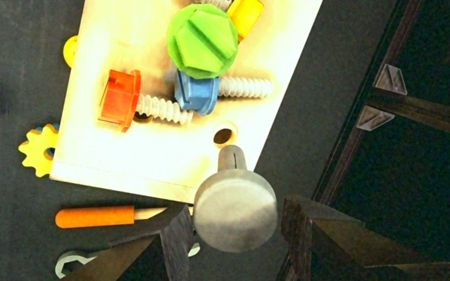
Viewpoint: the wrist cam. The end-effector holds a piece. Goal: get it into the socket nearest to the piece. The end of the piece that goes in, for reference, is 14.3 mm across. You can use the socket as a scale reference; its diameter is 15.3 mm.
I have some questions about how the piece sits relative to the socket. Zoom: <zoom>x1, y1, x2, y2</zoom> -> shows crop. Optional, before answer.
<zoom>180, 110, 310, 240</zoom>
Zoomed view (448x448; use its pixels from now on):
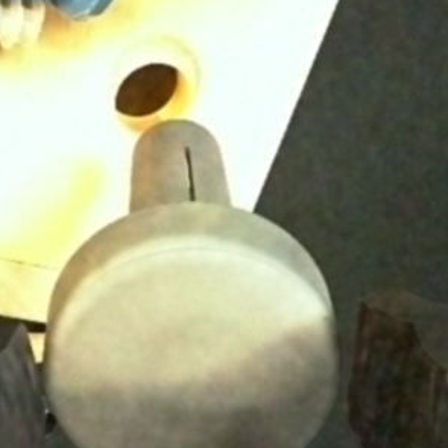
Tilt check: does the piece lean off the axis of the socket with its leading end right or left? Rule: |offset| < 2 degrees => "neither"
right
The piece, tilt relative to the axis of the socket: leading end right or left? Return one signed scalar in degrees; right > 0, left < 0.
13
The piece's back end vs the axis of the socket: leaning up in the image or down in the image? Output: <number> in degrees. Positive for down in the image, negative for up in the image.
1
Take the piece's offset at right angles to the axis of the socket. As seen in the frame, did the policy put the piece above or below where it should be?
Above
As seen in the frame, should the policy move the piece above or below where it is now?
Below
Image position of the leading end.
(176, 159)
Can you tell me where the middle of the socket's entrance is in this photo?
(154, 101)
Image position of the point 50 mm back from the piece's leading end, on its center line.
(191, 351)
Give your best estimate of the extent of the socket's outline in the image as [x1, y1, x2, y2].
[115, 63, 193, 138]
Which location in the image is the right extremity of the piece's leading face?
(221, 158)
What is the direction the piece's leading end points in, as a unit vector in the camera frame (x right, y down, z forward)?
[-0.01, -0.38, 0.93]
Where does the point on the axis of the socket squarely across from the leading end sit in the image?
(210, 182)
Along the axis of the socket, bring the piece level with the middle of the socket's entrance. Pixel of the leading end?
(125, 80)
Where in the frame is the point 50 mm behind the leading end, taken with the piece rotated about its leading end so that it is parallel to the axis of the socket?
(293, 337)
